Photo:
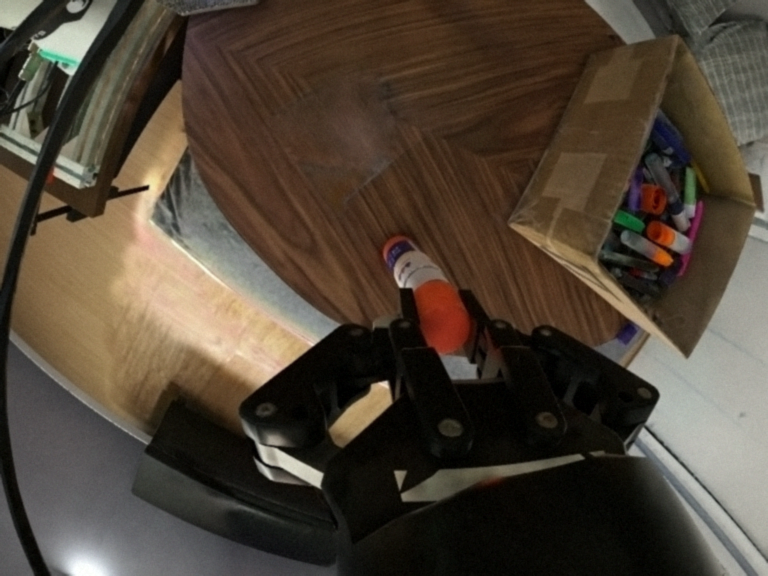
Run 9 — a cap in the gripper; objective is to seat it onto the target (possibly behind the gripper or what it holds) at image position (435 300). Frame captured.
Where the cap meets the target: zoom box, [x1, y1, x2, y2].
[400, 250, 500, 350]
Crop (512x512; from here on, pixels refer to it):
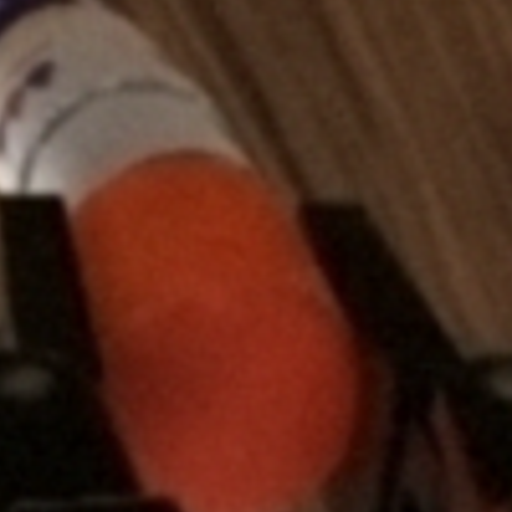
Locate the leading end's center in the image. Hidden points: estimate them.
(174, 280)
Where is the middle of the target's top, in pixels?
(179, 258)
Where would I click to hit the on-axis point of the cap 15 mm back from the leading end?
(201, 355)
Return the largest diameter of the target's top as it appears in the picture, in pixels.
231
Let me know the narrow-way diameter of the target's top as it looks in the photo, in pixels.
201
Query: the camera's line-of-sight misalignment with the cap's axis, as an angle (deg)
30
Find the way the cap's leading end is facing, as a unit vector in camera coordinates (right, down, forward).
[-0.04, -0.42, 0.91]
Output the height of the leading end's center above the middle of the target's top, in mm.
3.8
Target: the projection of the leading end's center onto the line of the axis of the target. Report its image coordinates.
(190, 274)
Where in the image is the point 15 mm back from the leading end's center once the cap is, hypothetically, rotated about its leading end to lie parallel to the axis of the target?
(219, 345)
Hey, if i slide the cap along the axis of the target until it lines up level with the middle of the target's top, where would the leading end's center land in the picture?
(164, 264)
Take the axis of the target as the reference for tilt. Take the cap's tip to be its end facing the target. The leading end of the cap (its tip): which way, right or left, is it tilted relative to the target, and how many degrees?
Right, 6°
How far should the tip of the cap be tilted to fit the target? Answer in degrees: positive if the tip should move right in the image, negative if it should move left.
-6°
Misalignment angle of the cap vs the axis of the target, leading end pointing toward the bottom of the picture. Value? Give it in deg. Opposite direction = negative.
-3
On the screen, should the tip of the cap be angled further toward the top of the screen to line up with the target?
No
